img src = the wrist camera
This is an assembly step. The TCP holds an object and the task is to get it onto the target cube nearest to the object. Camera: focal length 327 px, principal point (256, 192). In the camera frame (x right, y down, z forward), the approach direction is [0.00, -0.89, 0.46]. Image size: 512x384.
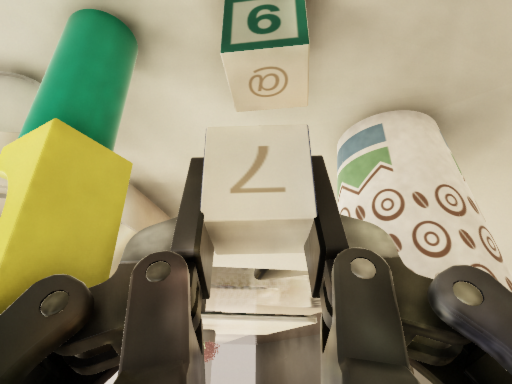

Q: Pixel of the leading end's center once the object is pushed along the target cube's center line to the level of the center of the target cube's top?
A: (258, 86)
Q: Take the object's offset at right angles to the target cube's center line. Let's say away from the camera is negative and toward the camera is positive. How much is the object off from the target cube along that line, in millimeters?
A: -1.7 mm
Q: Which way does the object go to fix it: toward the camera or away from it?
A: Toward the camera, 1.7 mm.
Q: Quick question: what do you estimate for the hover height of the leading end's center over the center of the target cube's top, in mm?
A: 30.3
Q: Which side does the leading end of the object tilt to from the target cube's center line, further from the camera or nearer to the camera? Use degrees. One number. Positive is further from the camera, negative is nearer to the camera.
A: 0
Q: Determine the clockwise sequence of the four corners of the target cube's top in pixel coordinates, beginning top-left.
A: (219, 52), (310, 43), (308, 107), (235, 113)
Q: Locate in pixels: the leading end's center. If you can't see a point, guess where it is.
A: (258, 153)
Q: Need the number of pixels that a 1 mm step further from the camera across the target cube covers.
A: 2.0
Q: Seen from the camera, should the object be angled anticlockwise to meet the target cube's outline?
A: Yes
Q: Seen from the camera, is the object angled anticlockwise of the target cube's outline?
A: No
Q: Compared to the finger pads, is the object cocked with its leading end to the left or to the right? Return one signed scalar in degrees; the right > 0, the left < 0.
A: 0
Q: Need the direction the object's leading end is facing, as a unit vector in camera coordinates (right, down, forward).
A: [-0.01, -0.89, 0.46]
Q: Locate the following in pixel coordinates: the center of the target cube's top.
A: (268, 82)
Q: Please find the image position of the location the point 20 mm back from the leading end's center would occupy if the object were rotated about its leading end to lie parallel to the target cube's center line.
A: (258, 207)
